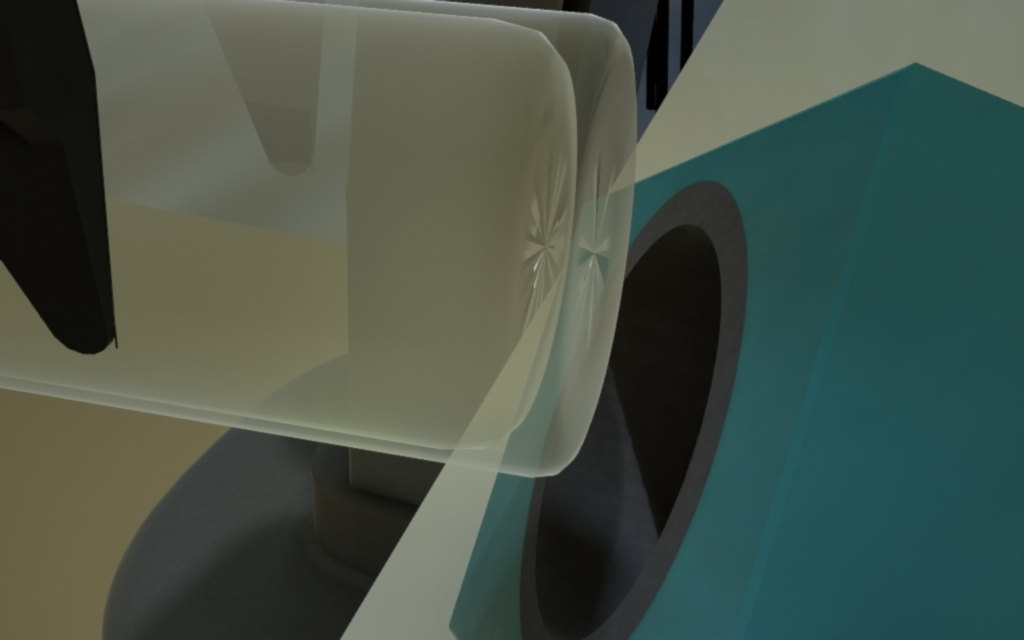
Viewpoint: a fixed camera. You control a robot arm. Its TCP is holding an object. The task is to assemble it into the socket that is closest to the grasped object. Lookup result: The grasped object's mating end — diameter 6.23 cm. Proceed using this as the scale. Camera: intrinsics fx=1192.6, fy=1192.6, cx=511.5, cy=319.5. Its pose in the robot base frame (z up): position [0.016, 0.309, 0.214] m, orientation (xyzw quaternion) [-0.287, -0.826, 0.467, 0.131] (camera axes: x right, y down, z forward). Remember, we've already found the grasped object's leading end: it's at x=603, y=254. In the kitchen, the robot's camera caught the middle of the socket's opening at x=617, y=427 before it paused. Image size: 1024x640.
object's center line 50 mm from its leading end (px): x=261, y=210
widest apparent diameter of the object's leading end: 447 px
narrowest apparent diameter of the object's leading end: 65 px
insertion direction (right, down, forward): [0.93, 0.32, 0.19]
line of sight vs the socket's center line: 72.3°
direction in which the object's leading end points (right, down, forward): [0.97, 0.14, -0.21]
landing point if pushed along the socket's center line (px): x=692, y=286

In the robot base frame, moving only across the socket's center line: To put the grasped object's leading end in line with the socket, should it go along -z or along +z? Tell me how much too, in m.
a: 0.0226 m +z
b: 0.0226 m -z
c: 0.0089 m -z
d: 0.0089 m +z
b

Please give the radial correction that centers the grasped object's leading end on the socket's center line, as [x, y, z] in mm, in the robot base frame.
[9.4, -5.0, -22.6]

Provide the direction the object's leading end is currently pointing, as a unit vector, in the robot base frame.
[-0.63, 0.78, -0.06]

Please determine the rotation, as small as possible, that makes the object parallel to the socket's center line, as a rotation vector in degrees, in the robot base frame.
[-18, -13, 13]

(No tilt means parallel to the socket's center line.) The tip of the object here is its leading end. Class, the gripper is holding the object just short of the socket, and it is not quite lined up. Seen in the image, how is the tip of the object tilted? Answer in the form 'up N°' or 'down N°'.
up 10.8°

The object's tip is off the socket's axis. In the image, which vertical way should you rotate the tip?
Down

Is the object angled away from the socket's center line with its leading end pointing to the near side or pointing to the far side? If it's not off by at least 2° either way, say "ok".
near side

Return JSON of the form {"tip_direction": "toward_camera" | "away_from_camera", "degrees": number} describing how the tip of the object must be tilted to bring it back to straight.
{"tip_direction": "away_from_camera", "degrees": 23.4}

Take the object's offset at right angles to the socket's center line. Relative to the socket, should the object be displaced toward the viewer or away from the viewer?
Away from the viewer

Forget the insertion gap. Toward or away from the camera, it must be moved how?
Away from the camera
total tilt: 25.7°
